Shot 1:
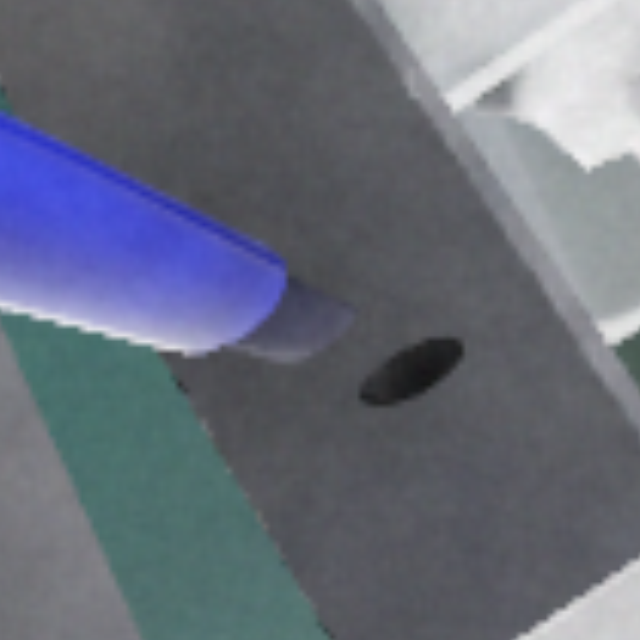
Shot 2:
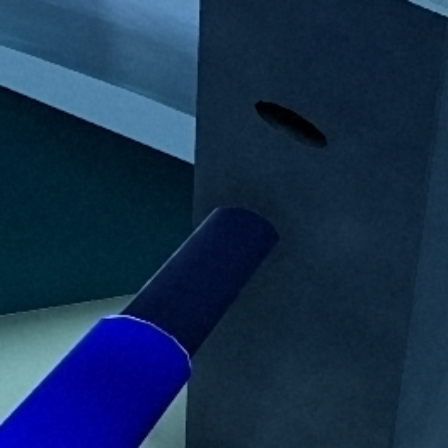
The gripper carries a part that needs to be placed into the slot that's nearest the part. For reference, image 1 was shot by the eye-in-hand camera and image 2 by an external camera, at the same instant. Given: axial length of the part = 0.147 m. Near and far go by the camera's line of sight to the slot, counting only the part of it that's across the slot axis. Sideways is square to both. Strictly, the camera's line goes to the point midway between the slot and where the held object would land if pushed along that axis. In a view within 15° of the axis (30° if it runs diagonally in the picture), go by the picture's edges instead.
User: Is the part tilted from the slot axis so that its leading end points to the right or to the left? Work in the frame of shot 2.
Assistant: left
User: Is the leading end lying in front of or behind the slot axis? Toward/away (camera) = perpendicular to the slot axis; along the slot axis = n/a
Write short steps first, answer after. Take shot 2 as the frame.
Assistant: Shot 2: leading end at x=257, y=212, slot at x=290, y=124
Shot 1: leading end at x=324, y=336, slot at x=411, y=372
Let g be the gap along the axis, d the offset away from shot 2's camera, and s the offset to the right in shot 2
s ≈ 3.6 mm
In shot 2 it looks 8.3 mm out along the axis: 0.76 g + 0.65 d - 0.01 s = 8.3
In shot 1 it looks 1.7 mm across the axis (down is positive): -0.74 d + 0.67 s = 1.7
Solving: g = 10.1 mm, d = 1.0 mm
=> behind
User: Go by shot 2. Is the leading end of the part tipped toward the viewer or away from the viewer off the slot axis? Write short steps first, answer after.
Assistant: If it were straight, the part would be seen about 52° from end-on
It's seen about 47° from end-on
Its rear end leans 52 - 47 = 5° toward the viewer, so its leading end points away from the viewer
=> away
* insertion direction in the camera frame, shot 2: [0.41, -0.48, 0.78]
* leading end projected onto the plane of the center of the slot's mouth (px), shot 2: x=312, y=153
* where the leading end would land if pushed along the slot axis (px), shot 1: x=364, y=365
